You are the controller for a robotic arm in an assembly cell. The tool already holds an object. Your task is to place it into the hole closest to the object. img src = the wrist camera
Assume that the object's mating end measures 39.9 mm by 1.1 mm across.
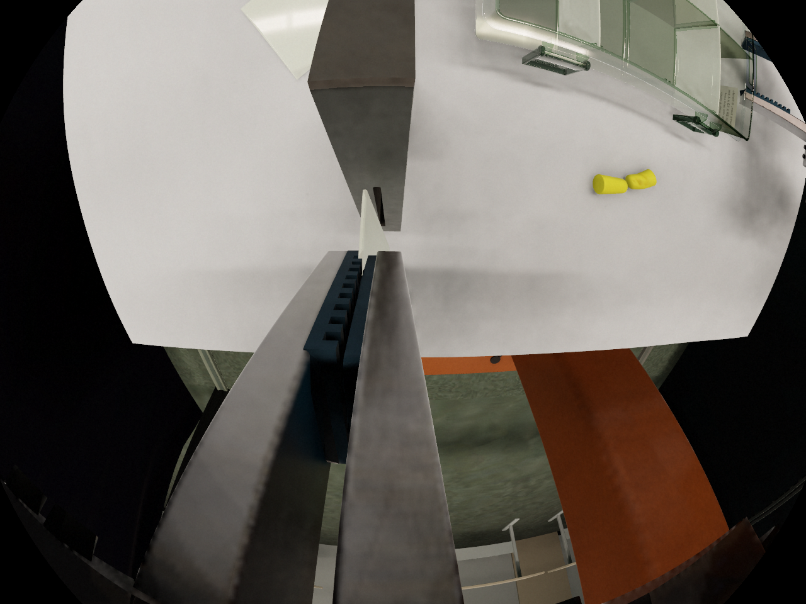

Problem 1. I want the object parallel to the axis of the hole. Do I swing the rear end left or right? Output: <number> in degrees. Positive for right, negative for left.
0.7
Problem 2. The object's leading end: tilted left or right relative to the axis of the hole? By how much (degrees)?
right, 0.7 degrees
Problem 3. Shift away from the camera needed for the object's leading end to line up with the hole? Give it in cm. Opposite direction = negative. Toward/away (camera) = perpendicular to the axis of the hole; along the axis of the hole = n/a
0.45
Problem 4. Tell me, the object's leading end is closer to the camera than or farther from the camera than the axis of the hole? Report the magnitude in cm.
closer, 0.45 cm
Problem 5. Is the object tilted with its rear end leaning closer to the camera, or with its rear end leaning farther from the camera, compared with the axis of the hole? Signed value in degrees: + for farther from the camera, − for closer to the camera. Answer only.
-8.7
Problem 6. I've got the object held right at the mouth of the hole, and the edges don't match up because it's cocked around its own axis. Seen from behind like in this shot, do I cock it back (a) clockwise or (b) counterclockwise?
a
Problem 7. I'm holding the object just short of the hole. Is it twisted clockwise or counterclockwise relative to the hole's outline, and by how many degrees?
Counterclockwise, 7.3 degrees.
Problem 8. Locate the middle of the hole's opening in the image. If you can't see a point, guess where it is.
[380, 210]
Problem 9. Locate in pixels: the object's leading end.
[378, 222]
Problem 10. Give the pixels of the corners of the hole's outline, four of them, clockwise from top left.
[372, 186], [380, 186], [385, 226], [380, 225]
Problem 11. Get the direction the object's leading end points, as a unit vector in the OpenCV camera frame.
[0.01, -0.99, 0.15]
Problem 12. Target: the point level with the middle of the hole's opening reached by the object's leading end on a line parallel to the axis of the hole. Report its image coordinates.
[379, 206]
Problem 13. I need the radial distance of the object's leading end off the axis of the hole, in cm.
0.45 cm
